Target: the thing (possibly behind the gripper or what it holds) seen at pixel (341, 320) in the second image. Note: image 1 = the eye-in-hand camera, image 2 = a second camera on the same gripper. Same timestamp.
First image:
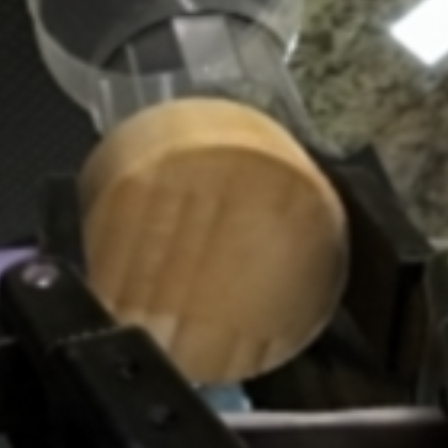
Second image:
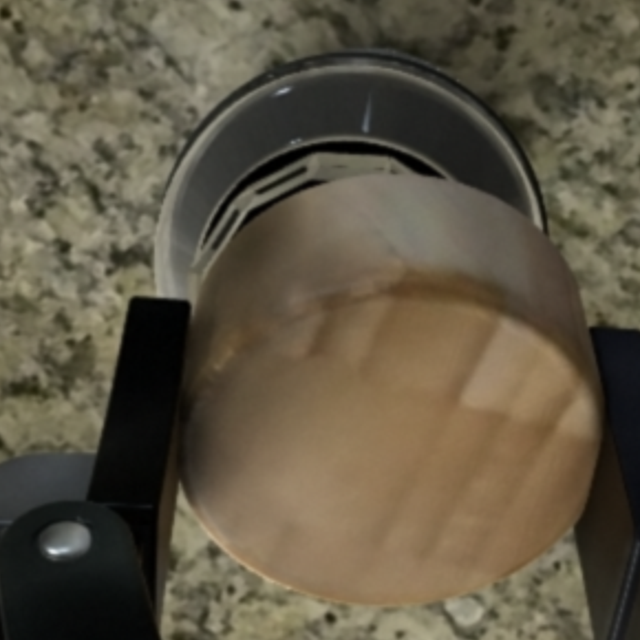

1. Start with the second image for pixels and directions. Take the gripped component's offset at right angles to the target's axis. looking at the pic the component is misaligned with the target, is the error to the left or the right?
to the right

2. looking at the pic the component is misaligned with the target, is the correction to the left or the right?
to the left

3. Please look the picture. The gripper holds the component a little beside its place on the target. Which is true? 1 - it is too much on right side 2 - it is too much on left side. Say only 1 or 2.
1

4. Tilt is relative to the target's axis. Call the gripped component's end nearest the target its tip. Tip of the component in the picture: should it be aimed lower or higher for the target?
lower

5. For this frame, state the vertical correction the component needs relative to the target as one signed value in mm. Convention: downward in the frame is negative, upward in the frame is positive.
-0.7 mm
